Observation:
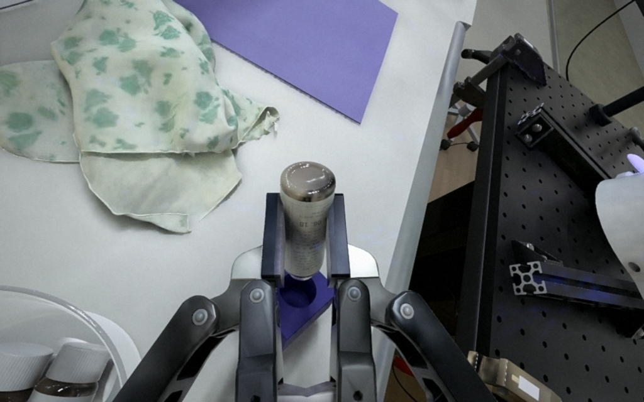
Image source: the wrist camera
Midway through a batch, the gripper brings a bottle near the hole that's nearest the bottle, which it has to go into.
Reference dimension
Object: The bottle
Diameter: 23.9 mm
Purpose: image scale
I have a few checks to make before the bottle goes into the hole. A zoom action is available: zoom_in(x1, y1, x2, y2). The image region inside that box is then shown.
zoom_in(210, 170, 400, 360)
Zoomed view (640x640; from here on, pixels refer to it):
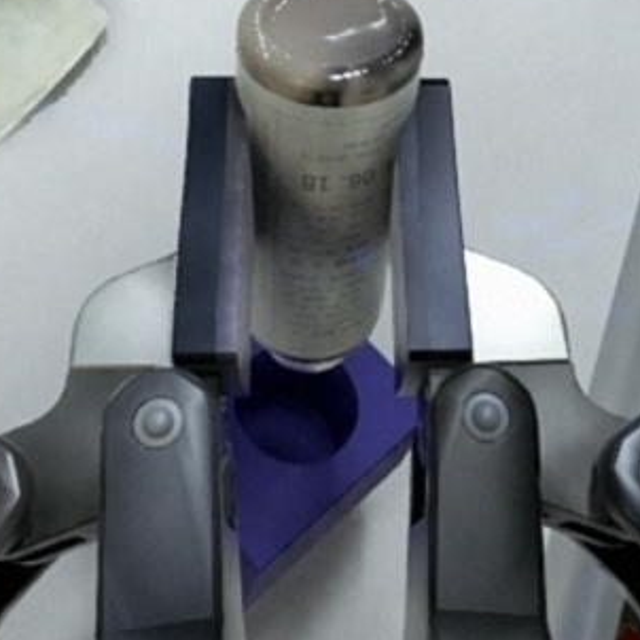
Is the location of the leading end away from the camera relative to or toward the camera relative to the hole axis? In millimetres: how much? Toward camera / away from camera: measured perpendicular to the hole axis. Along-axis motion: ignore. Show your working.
Leading end at (309, 331), hole at (297, 400)
Gap along the axis ≈ 23.2 mm
Pushed straight in, it lands at (283, 394)
Its miss has a component of 0.8 px away from the camera
Scale that way ≈ 4.76 px/mm
Offset = 0.8 / 4.76 = 0.2 mm
=> Away, 0.2 mm
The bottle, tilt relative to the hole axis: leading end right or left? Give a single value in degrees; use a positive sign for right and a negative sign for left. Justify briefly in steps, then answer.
Leading end at (309, 331)
50 mm back along its center line: (324, 132)
If it were straight, that would be at (386, 144)
The difference has a component of 61.9 px left
At about 7.17 px/mm, that's 61.9 / 7.17 = 8.6 mm
Its rear end leans asin(8.6 / 50) = 10° that way, so its leading end points right
=> 10
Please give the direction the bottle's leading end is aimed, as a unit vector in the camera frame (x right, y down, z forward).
[-0.09, 0.72, 0.69]
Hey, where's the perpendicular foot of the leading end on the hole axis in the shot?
(324, 338)
